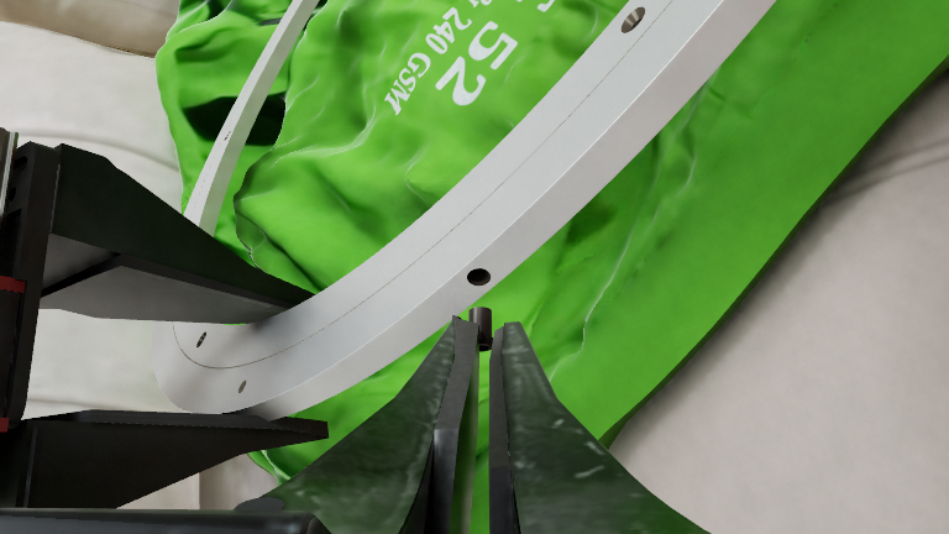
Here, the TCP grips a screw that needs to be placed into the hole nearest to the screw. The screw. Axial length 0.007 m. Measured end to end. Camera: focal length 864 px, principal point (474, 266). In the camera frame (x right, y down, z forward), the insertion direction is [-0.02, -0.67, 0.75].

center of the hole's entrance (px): (479, 277)
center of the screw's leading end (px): (480, 311)
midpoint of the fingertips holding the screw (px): (483, 316)
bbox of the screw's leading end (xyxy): [468, 306, 491, 315]
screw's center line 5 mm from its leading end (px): (480, 337)
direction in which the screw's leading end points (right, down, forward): [-0.01, -0.90, 0.44]
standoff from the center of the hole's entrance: 8.5 mm
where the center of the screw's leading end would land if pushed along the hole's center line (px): (478, 279)
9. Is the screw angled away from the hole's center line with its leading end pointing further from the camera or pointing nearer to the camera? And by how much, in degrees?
nearer, 22°
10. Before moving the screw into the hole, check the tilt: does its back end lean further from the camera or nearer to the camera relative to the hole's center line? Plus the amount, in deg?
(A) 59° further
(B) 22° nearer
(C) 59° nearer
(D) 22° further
D
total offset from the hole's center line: 0.6 mm
